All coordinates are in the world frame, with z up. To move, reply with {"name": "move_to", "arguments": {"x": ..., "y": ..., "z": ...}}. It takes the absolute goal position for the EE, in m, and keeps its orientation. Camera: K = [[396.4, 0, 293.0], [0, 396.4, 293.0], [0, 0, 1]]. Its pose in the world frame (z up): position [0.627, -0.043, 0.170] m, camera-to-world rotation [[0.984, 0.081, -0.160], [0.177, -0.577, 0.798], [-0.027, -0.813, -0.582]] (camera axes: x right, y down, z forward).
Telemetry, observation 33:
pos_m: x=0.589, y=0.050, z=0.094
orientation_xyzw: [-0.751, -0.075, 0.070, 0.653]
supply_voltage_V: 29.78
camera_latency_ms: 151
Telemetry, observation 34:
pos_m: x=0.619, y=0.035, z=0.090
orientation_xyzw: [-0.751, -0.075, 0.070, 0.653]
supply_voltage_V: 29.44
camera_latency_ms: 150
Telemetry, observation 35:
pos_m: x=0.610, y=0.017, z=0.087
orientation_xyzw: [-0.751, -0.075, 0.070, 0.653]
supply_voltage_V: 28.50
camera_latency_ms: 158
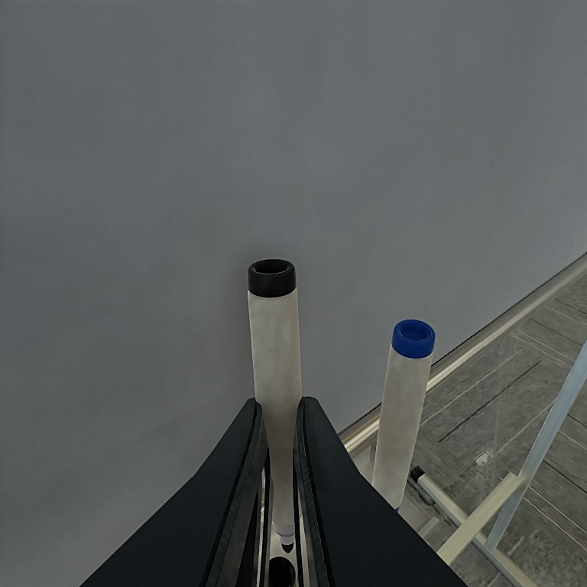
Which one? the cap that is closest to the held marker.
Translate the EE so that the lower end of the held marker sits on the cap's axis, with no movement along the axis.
{"name": "move_to", "arguments": {"x": 0.608, "y": 0.011, "z": 0.087}}
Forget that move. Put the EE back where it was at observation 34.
{"name": "move_to", "arguments": {"x": 0.619, "y": 0.035, "z": 0.090}}
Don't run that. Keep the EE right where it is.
{"name": "move_to", "arguments": {"x": 0.610, "y": 0.017, "z": 0.087}}
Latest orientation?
[-0.751, -0.075, 0.070, 0.653]
